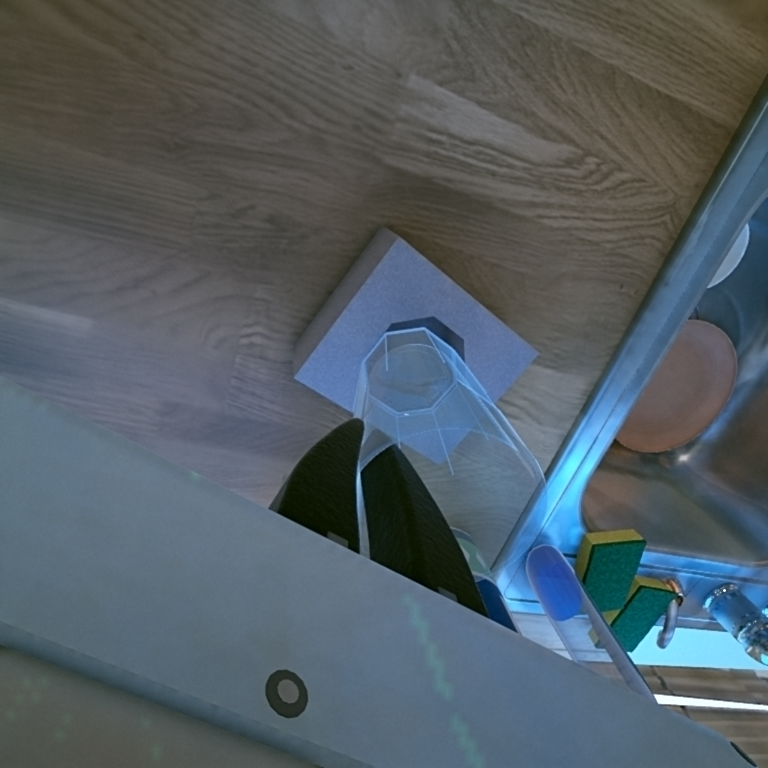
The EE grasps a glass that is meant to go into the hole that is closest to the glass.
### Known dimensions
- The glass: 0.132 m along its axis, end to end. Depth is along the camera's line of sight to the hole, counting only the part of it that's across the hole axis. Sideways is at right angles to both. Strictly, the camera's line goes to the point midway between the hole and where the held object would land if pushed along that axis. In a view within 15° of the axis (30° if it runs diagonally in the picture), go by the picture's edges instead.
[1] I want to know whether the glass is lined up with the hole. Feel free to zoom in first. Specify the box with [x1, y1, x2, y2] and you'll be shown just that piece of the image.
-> [250, 180, 620, 550]
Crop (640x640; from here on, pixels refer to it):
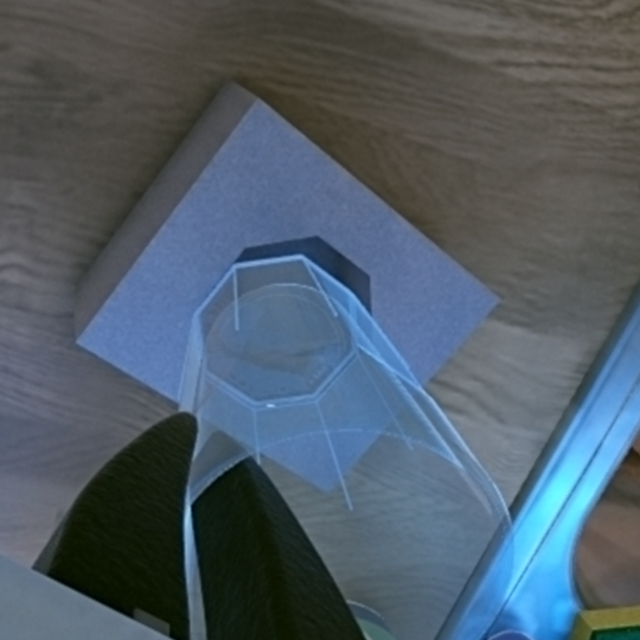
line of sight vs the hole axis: 28°
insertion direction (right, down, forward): [-0.19, -0.42, 0.89]
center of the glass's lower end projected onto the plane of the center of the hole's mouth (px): (273, 327)
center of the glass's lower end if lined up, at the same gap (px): (291, 328)
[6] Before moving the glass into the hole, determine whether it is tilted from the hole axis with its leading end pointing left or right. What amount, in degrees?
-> right, 7°
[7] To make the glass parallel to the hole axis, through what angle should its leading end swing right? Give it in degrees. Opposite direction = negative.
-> -7
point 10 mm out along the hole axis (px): (295, 334)
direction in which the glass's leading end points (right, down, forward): [-0.05, -0.43, 0.90]
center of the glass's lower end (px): (276, 332)
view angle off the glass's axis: 25°
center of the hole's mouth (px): (288, 323)
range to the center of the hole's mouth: 29.7 cm
